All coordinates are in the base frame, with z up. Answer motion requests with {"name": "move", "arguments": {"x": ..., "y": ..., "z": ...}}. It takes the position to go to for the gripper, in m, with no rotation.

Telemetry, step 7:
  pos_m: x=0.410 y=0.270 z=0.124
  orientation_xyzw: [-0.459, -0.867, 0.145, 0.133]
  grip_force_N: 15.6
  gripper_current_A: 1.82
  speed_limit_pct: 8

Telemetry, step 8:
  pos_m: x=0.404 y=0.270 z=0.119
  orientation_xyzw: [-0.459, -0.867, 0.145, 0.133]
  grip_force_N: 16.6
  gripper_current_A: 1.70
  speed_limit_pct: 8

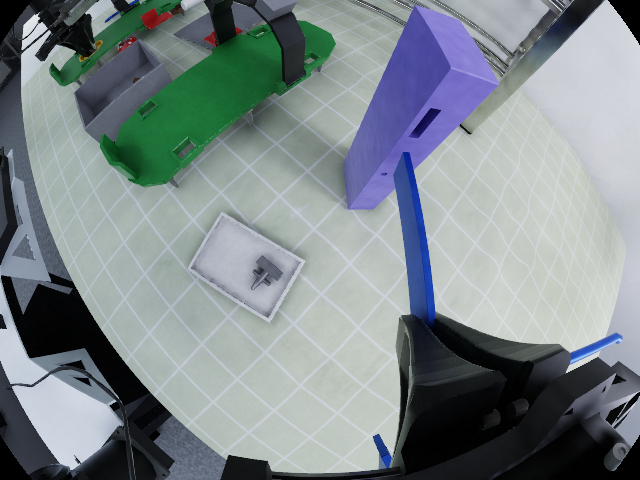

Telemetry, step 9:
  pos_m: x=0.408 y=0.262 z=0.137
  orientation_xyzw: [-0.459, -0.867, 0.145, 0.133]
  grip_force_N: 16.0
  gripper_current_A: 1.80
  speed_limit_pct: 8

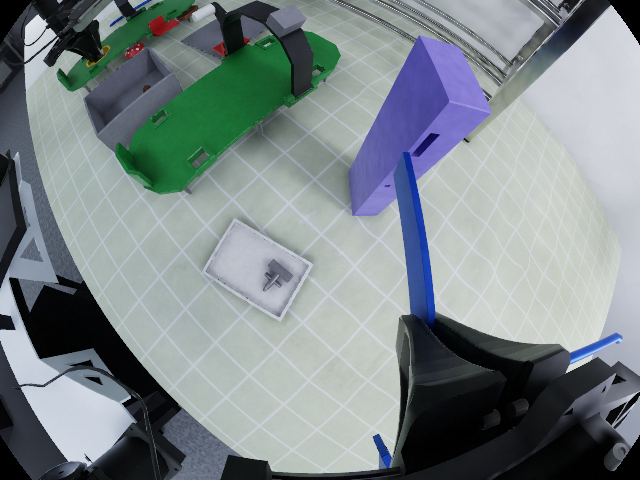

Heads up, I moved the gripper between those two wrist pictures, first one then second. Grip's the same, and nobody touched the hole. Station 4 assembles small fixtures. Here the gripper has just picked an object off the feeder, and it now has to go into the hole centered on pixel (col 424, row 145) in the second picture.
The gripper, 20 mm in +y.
{"name": "move", "arguments": {"x": 0.408, "y": 0.282, "z": 0.137}}
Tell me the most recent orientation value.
[-0.459, -0.867, 0.145, 0.133]
